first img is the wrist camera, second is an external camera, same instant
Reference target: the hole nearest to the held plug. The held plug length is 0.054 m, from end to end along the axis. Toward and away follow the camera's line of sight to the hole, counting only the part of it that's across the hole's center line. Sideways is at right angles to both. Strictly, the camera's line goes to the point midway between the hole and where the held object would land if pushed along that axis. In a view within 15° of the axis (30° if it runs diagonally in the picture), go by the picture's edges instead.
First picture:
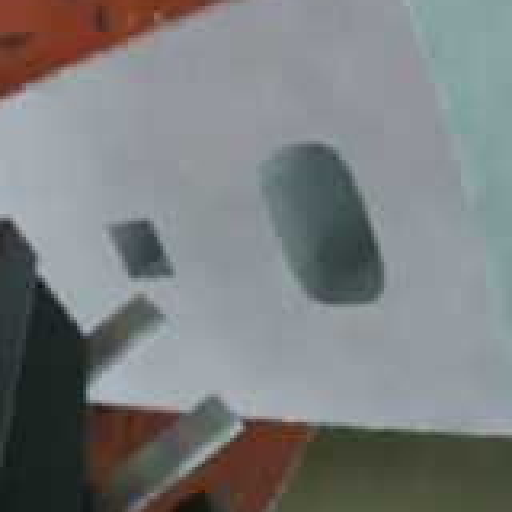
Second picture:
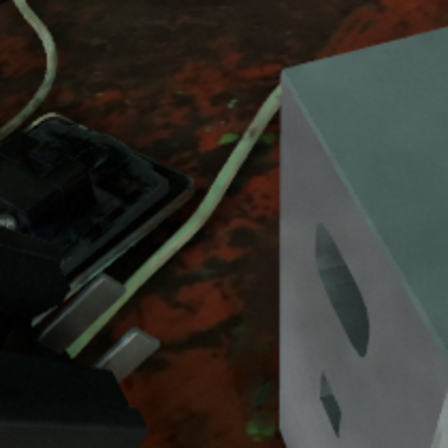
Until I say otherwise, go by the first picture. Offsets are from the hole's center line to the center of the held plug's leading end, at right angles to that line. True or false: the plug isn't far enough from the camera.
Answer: True
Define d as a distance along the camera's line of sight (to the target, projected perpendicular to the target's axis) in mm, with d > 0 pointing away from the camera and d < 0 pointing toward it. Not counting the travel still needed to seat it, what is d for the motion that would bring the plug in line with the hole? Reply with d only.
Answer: 5.9
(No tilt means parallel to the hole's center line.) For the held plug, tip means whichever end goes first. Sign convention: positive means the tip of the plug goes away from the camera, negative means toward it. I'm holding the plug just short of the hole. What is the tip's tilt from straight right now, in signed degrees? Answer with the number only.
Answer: -32.2
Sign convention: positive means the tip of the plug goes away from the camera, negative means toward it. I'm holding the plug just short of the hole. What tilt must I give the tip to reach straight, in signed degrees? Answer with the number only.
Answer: 32.2
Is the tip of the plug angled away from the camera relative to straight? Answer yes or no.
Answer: no
